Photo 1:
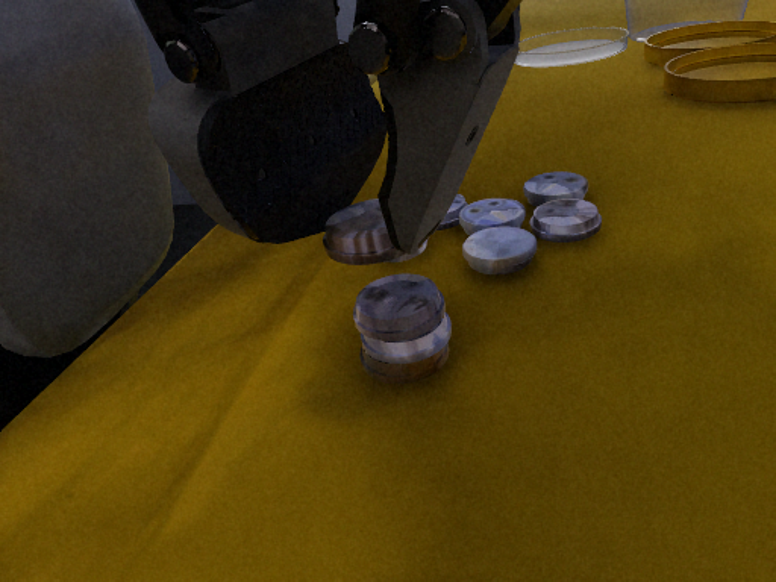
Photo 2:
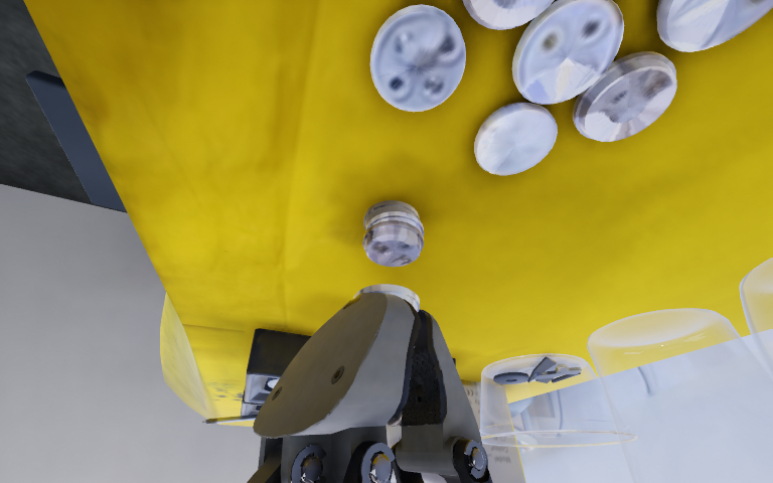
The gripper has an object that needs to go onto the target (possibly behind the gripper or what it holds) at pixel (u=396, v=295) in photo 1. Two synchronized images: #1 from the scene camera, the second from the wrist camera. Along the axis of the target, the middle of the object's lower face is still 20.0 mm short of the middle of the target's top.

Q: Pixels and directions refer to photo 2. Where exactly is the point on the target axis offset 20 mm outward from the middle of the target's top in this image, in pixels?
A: (392, 294)
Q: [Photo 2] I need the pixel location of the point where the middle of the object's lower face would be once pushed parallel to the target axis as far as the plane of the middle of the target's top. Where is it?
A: (387, 258)
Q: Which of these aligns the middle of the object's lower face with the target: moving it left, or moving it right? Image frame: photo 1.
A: right
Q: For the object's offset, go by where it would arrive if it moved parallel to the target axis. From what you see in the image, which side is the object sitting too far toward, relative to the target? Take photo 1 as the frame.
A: The left
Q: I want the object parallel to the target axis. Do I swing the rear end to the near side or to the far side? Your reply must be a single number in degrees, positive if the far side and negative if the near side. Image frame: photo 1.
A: -1
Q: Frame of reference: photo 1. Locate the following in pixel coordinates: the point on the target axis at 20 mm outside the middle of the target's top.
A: (383, 230)
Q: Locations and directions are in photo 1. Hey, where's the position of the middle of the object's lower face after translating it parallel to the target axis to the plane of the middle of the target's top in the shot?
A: (389, 306)
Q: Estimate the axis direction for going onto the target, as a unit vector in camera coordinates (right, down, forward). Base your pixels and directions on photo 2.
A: [0.02, -0.78, 0.62]
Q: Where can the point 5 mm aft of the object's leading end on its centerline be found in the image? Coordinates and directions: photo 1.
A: (372, 222)
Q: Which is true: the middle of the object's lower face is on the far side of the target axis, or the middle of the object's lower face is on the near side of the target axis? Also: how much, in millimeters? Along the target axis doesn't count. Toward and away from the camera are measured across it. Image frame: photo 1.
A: 5.0 mm to the near side
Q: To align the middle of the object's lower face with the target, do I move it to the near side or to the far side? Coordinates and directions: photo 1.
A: far side
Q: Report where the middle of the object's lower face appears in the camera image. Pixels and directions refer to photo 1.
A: (375, 240)
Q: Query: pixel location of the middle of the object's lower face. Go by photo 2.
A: (386, 300)
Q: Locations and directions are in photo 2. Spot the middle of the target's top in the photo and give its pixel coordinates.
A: (393, 251)
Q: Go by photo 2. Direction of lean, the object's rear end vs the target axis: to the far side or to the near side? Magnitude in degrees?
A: 1° to the near side
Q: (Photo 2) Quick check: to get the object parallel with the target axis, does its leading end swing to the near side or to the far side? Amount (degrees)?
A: 1° to the near side
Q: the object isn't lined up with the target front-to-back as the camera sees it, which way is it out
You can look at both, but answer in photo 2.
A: back, away from the camera
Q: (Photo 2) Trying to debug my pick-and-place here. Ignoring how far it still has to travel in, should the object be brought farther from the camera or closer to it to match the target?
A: Closer
